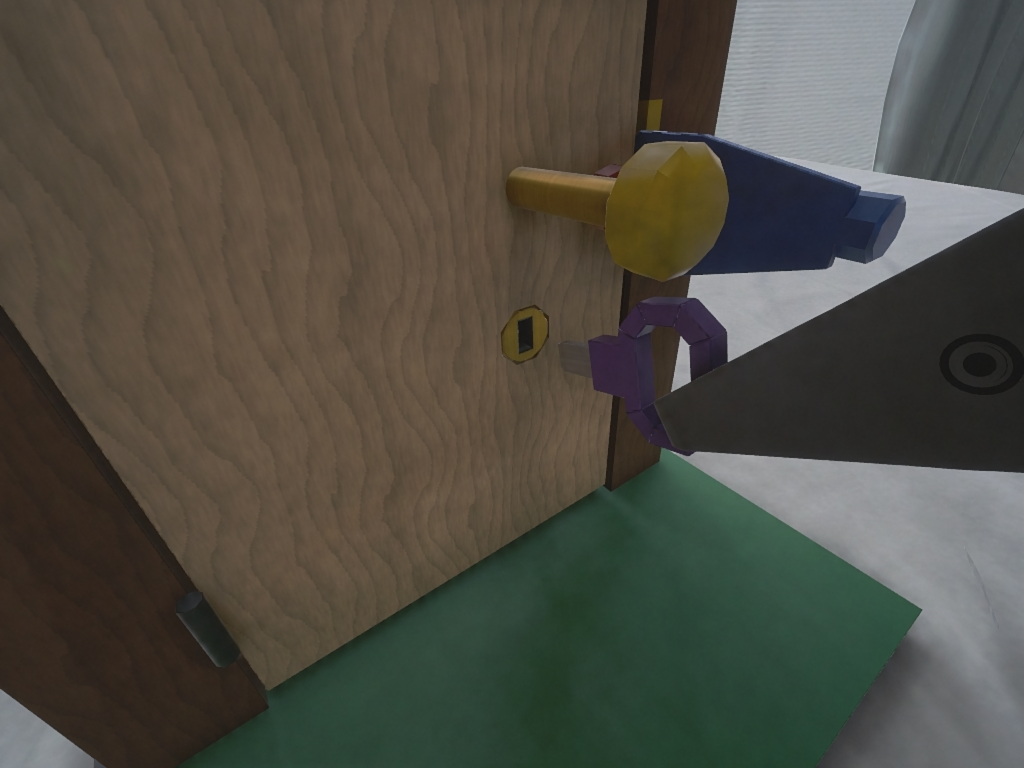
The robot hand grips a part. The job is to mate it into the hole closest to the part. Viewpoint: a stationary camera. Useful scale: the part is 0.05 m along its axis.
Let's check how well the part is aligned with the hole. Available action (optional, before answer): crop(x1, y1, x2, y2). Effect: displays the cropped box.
crop(480, 290, 640, 450)
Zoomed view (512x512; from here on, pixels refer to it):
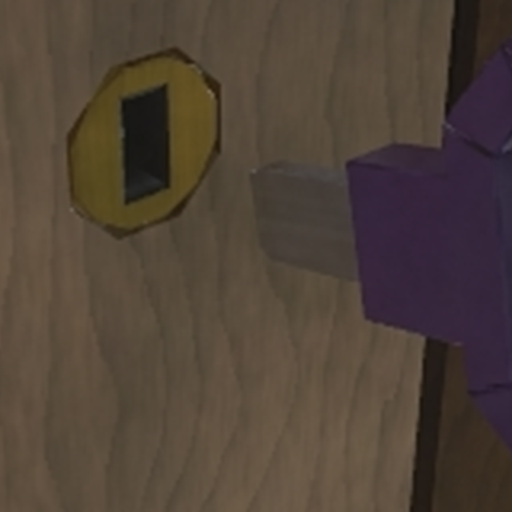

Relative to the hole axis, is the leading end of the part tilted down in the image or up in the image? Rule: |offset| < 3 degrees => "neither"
Down

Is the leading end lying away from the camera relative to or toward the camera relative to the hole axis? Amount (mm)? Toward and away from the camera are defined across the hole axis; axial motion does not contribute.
0 mm

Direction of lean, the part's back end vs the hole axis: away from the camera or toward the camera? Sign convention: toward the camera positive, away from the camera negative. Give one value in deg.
+9

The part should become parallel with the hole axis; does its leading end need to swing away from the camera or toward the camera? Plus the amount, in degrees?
Toward, 9 degrees

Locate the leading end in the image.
(259, 208)

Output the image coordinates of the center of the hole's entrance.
(145, 144)

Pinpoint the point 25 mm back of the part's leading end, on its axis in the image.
(468, 249)

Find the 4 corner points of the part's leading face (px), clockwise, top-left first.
(243, 168), (262, 160), (274, 247), (255, 254)

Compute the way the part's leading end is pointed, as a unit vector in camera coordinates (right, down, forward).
[-0.57, -0.18, 0.80]

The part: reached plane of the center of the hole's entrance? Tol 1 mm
No

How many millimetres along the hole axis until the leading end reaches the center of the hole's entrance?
17 mm

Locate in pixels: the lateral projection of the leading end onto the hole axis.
(256, 210)

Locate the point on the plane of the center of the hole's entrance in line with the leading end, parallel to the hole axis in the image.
(148, 142)

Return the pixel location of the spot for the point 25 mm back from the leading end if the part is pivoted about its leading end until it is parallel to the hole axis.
(462, 327)

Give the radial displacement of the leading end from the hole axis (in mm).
0 mm
